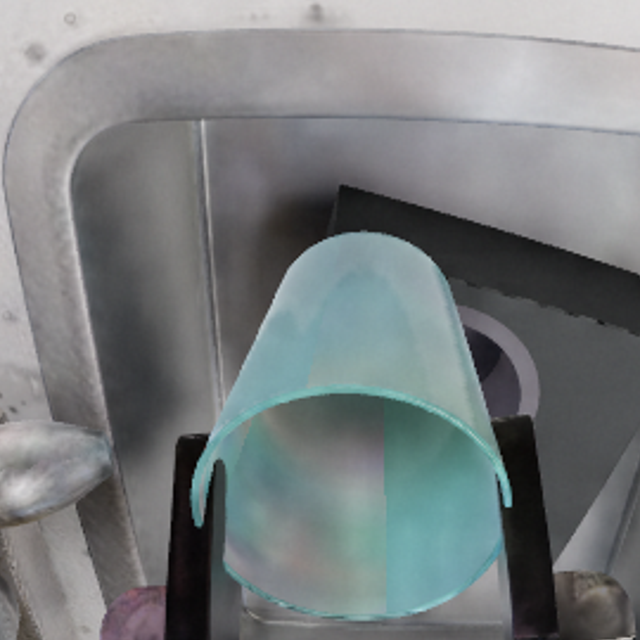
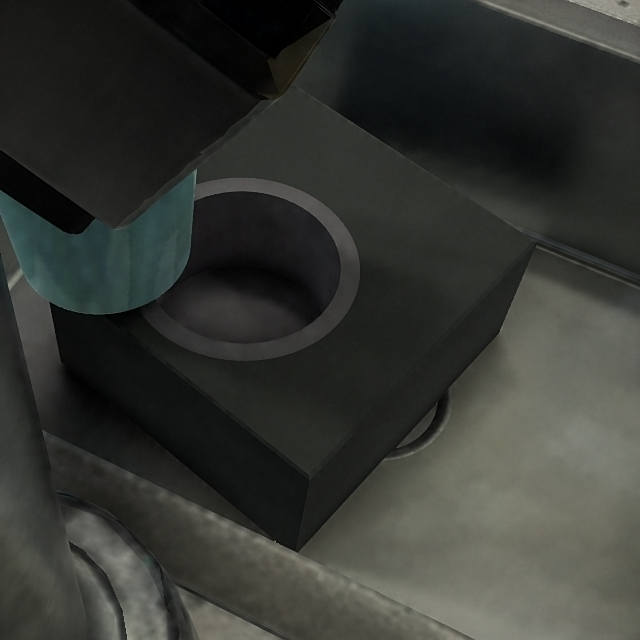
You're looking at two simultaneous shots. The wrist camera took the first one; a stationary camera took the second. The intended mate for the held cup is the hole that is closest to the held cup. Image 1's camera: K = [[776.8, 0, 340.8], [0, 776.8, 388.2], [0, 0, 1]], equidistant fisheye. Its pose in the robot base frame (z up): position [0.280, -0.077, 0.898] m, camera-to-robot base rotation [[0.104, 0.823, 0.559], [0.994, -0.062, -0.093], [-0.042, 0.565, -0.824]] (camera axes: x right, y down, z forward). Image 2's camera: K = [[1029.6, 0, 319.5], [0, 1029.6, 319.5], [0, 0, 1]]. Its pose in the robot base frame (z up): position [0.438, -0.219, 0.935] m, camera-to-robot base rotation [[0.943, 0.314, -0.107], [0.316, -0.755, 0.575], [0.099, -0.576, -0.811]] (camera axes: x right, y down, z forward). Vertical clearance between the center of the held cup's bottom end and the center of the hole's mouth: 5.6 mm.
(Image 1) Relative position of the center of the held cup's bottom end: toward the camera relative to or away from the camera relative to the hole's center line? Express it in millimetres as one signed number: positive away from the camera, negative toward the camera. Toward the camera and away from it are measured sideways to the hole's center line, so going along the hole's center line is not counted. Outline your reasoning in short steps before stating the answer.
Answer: Image 1: leading end at (365, 310), hole at (427, 401)
Image 2: leading end at (106, 248), hole at (244, 263)
Let g be the gap along the axis, d the offset away from image 1's camera, and s the offset to the right in image 1
s ≈ -13.6 mm
In image 1 it looks -20.8 mm out along the axis: 0.58 g + 0.81 d + 0.05 s = -20.8
In image 2 it looks 1.2 mm out along the axis: 0.62 g - 0.27 d + 0.74 s = 1.2
Solving: g = 5.6 mm, d = -28.9 mm
=> -28.9

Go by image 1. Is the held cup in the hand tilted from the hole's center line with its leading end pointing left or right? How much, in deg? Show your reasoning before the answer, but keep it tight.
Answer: Leading end at (365, 310)
50 mm back along its center line: (358, 451)
If it were straight, that would be at (360, 456)
The difference has a component of 1.7 px left
At about 6.05 px/mm, that's 1.7 / 6.05 = 0.3 mm
Its back end leans asin(0.3 / 50) = 0° that way
=> 0°

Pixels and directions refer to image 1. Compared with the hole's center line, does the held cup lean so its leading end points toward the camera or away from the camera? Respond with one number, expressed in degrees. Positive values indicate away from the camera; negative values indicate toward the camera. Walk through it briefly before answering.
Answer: If it were straight, the held cup would be seen about 29° from end-on
It's seen about 27° from end-on
Its back end leans 29 - 27 = 2° toward the camera, so its leading end points away from the camera
=> 2
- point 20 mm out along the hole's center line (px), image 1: (431, 452)
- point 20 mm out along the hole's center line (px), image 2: (248, 207)
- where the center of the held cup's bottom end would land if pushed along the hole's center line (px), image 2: (107, 264)
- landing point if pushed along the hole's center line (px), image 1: (365, 298)
